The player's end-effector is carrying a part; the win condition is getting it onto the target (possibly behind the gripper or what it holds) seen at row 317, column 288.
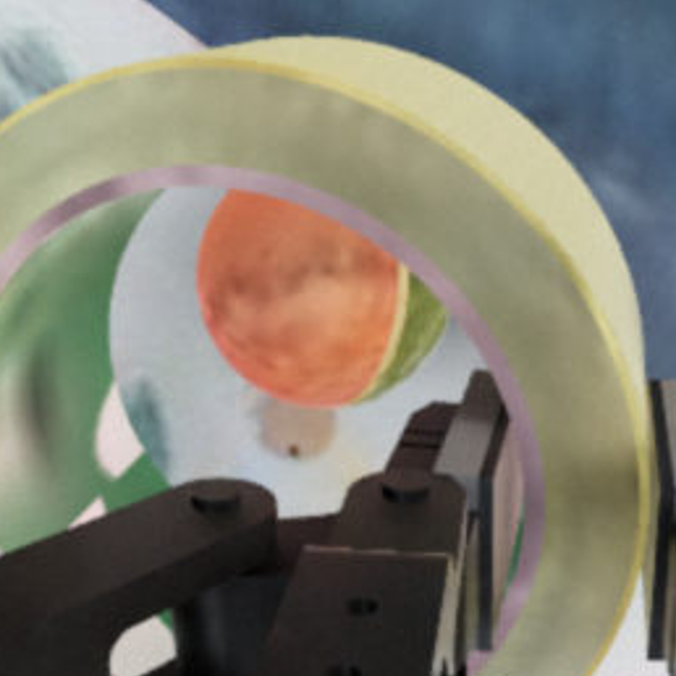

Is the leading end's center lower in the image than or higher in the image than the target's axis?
Lower

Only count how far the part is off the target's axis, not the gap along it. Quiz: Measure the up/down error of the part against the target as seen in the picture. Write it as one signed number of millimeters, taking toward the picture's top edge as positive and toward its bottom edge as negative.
-4.2 mm

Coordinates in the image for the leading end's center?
(319, 363)

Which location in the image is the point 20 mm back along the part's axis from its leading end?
(284, 407)

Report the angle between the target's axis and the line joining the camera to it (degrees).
25°

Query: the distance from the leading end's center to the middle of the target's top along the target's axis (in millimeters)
10.3 mm

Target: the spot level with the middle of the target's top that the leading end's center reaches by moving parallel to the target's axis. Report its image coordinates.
(334, 342)
